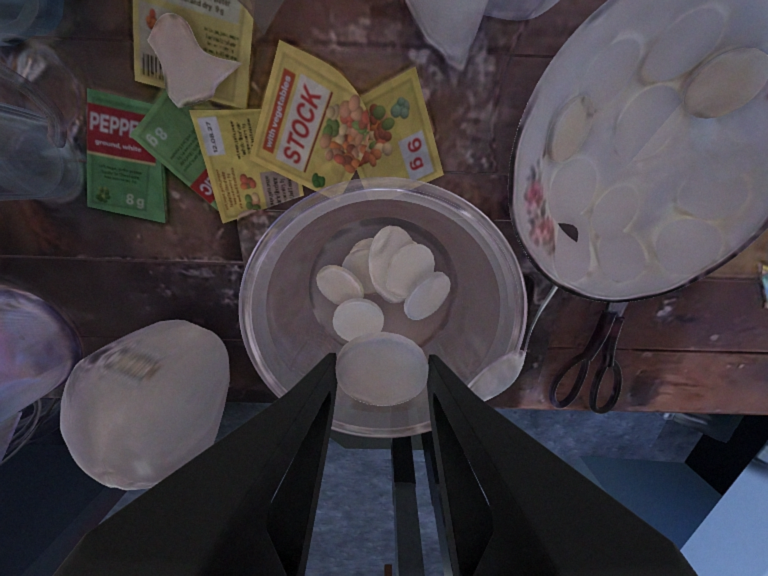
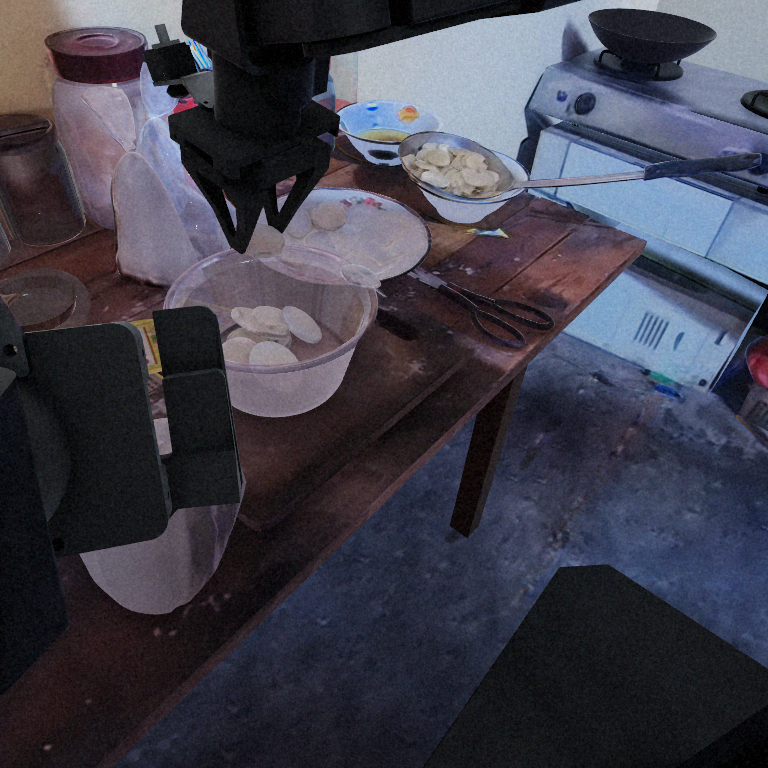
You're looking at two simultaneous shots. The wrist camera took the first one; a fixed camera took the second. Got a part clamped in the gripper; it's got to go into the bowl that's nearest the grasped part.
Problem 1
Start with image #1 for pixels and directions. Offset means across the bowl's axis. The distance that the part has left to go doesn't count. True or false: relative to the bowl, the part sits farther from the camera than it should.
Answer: False
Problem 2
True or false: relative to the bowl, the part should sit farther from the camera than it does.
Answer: True
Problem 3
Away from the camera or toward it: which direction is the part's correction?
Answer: Away from the camera.
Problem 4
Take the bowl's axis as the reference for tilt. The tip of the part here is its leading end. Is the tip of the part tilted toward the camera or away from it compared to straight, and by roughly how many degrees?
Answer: Toward the camera, 11°
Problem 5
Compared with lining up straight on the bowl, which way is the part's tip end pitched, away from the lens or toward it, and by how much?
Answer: Toward the lens, 11°
